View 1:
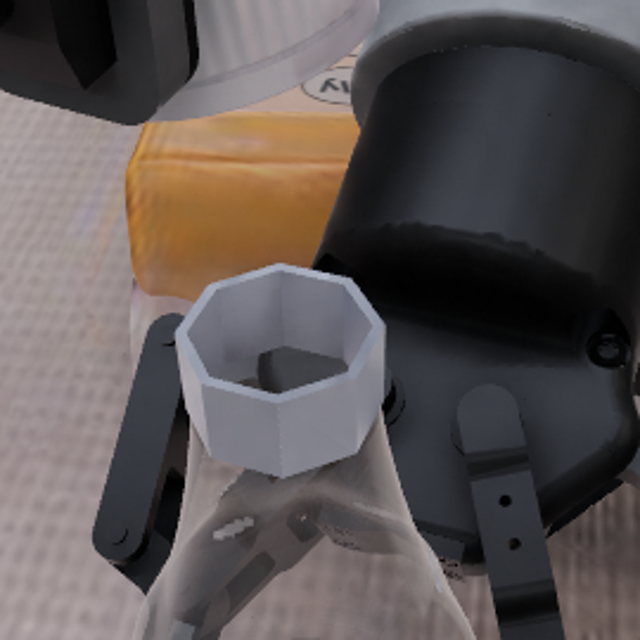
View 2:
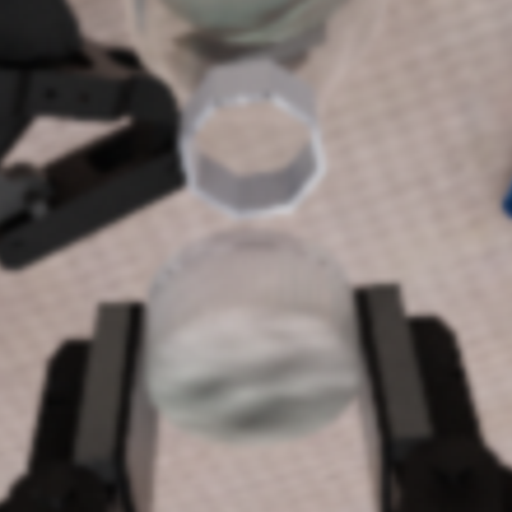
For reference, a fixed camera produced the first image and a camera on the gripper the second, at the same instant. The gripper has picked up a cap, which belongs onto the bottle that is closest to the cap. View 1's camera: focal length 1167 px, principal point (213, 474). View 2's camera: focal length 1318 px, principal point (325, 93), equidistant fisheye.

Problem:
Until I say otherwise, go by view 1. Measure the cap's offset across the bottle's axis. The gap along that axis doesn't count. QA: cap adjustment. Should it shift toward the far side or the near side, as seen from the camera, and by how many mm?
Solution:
Near side, 2.7 mm

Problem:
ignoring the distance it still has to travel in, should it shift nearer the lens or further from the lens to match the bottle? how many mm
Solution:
nearer the lens, 2.7 mm

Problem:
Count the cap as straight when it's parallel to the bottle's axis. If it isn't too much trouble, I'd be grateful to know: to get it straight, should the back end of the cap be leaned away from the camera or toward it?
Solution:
Toward

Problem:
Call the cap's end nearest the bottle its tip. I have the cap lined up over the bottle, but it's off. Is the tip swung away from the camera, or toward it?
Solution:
Toward the camera.

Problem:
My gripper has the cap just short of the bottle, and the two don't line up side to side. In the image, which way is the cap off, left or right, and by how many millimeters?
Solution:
Left, 3.2 mm

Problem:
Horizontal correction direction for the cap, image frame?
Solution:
right

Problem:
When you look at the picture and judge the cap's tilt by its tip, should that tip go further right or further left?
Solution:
The tip should go further left.

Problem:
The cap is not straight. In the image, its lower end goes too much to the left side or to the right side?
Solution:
right
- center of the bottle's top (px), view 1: (279, 328)
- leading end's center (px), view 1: (229, 45)
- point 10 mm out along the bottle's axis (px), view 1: (275, 264)
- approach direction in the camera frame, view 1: [0.09, 0.67, 0.74]
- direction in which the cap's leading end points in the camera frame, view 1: [0.28, 0.71, 0.65]
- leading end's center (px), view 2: (250, 300)
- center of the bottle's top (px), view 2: (252, 157)
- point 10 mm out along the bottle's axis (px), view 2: (252, 187)
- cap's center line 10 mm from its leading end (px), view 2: (252, 351)
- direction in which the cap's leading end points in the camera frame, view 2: [-0.07, -0.63, 0.77]
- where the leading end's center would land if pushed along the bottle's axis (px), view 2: (250, 178)
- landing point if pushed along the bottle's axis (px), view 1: (252, 316)

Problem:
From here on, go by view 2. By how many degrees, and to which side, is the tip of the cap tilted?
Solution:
1.7° to the left

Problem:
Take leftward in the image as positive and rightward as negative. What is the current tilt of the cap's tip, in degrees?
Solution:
1.7°

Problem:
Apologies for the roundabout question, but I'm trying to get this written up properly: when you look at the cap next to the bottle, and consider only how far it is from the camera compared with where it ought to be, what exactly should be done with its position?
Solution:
Move it closer to the camera

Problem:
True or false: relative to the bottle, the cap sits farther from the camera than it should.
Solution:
True

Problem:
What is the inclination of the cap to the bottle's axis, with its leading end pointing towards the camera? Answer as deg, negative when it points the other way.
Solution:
12.0
